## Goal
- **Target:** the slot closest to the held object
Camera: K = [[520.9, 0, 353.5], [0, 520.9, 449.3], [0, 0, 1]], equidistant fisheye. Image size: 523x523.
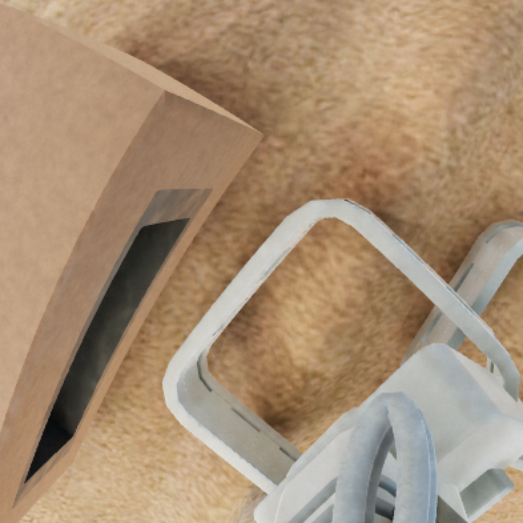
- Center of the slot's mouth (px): (96, 354)
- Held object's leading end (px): (236, 283)
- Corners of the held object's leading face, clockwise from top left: (302, 198), (317, 198), (191, 348), (157, 377)
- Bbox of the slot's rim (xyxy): [23, 217, 191, 484]
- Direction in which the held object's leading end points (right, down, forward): [-0.73, -0.62, -0.27]
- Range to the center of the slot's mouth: 13.8 cm
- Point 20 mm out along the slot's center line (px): (157, 397)
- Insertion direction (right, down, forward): [-0.79, -0.56, -0.25]
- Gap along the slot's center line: 18.5 mm
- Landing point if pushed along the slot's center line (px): (183, 246)
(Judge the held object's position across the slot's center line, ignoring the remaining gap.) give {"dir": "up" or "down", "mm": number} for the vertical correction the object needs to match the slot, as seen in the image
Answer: {"dir": "down", "mm": 36.5}
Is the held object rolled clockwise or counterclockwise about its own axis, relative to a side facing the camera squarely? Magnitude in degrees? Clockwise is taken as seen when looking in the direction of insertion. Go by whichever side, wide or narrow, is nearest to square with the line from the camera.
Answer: Counterclockwise, 18°
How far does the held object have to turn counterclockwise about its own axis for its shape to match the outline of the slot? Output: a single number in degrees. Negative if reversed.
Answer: -1
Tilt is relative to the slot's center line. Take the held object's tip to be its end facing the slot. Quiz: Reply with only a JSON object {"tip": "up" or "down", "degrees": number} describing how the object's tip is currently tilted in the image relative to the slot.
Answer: {"tip": "up", "degrees": 5}
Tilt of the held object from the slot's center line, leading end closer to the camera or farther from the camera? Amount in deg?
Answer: Closer, 1°
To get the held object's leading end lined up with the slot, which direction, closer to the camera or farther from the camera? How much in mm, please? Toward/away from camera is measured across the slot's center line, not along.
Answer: Closer, 10.8 mm
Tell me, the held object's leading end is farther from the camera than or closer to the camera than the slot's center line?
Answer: Farther
